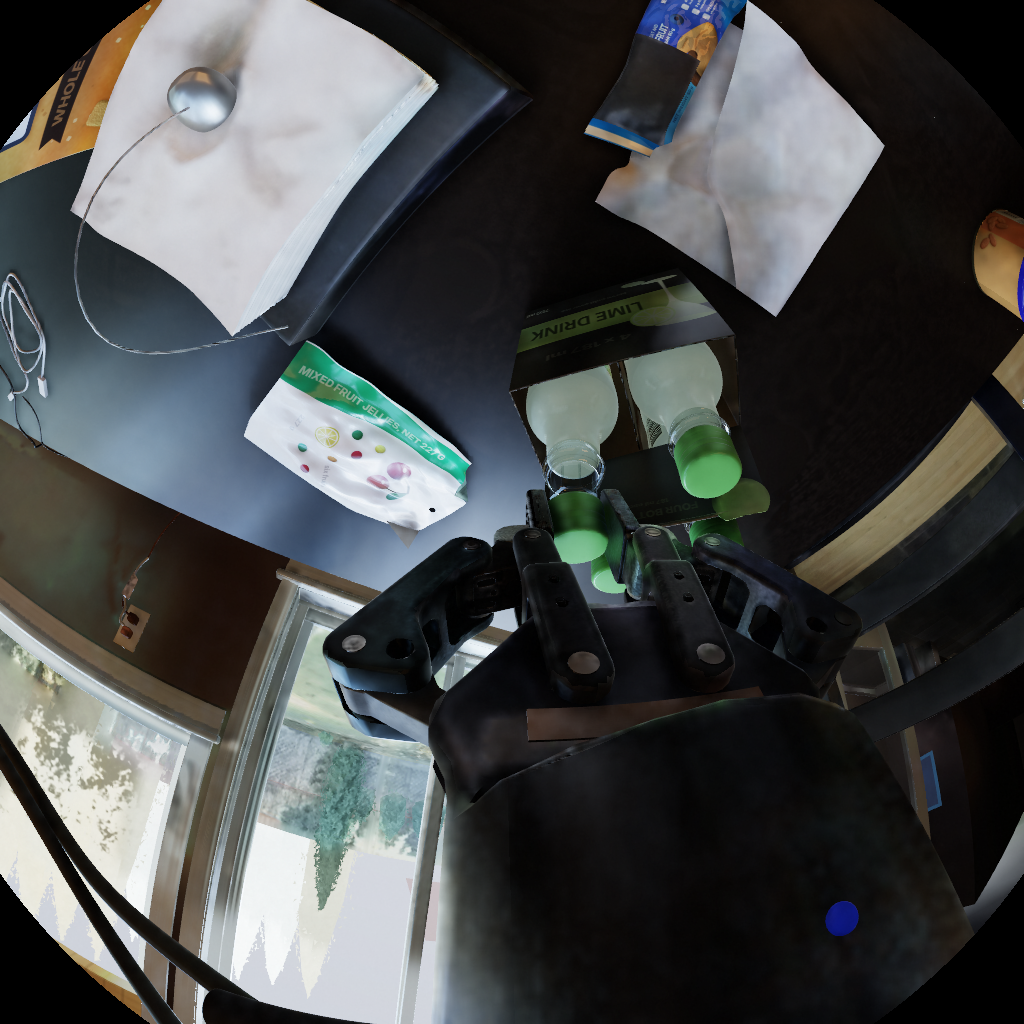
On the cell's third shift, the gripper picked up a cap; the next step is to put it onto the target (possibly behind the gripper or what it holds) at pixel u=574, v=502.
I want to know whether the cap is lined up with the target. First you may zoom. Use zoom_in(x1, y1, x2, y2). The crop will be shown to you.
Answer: zoom_in(500, 460, 620, 580)
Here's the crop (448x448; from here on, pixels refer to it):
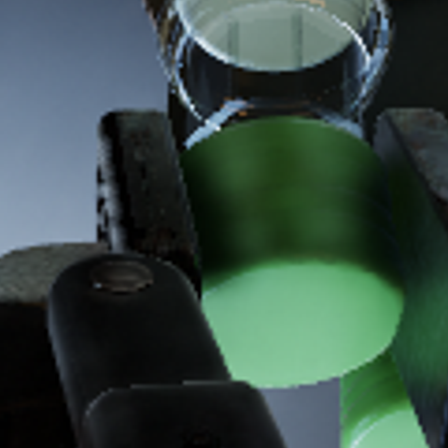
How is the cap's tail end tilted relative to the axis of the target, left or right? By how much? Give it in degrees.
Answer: Right, 5°
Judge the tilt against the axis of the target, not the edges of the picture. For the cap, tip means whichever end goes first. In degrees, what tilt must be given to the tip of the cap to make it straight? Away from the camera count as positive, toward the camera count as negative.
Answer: +5°
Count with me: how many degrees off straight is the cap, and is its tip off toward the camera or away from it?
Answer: 5 degrees, toward the camera.
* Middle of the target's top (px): [276, 160]
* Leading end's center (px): [271, 190]
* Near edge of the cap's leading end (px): [271, 112]
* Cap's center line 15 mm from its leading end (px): [286, 306]
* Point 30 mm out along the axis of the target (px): [278, 382]
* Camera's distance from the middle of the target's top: 17.7 cm
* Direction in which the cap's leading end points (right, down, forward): [-0.01, -0.79, 0.62]
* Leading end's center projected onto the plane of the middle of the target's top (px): [271, 160]
